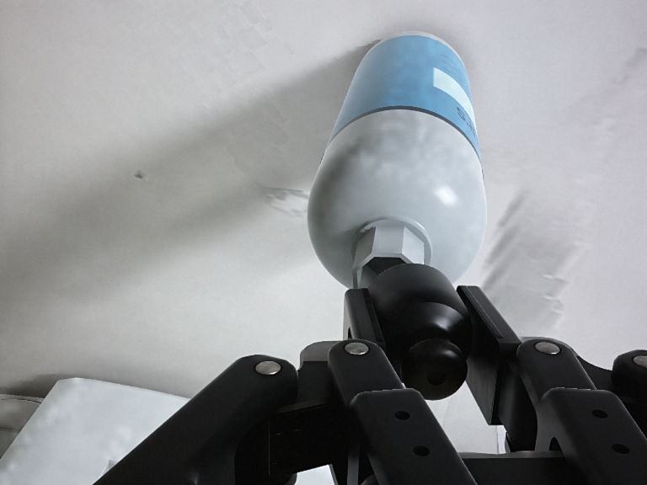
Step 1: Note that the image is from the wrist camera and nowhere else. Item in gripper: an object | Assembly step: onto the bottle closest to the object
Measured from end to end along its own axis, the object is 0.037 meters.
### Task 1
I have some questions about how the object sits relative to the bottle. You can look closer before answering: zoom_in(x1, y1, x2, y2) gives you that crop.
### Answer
zoom_in(240, 170, 530, 460)
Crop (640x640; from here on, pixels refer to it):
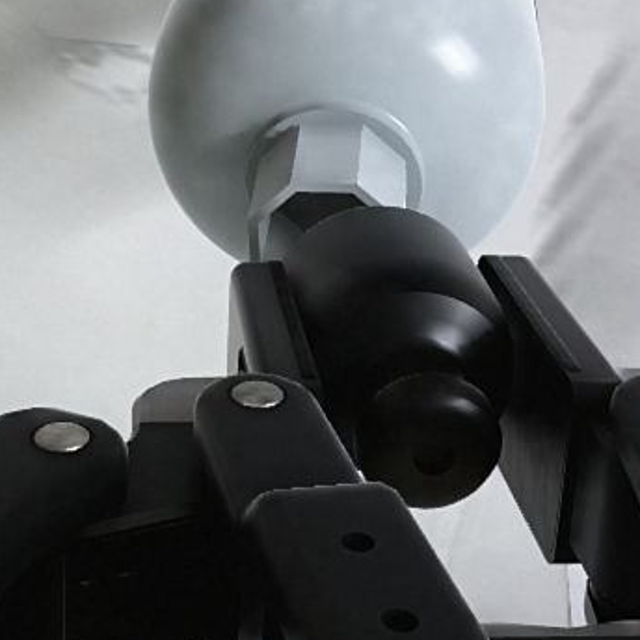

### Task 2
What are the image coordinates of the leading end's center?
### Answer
[371, 299]

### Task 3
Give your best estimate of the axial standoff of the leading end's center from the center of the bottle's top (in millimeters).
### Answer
9

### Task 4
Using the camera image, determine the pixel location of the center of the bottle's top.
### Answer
[325, 248]

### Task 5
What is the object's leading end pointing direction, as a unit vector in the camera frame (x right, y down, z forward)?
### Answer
[-0.05, -0.36, 0.93]

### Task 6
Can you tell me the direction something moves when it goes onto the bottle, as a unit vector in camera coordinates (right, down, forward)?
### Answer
[0.16, -0.52, 0.84]

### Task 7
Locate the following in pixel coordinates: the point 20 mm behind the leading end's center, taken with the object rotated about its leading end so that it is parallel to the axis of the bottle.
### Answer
[364, 402]

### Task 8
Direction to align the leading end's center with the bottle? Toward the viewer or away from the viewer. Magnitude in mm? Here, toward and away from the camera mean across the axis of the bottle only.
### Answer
1 mm toward

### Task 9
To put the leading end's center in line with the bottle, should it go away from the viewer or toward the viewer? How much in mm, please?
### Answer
1 mm toward

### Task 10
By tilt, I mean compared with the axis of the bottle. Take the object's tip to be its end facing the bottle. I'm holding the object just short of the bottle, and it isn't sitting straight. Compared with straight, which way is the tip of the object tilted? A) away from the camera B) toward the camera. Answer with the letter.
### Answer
A

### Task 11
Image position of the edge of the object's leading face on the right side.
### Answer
[475, 300]

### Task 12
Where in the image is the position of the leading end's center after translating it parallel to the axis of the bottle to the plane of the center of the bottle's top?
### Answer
[374, 259]
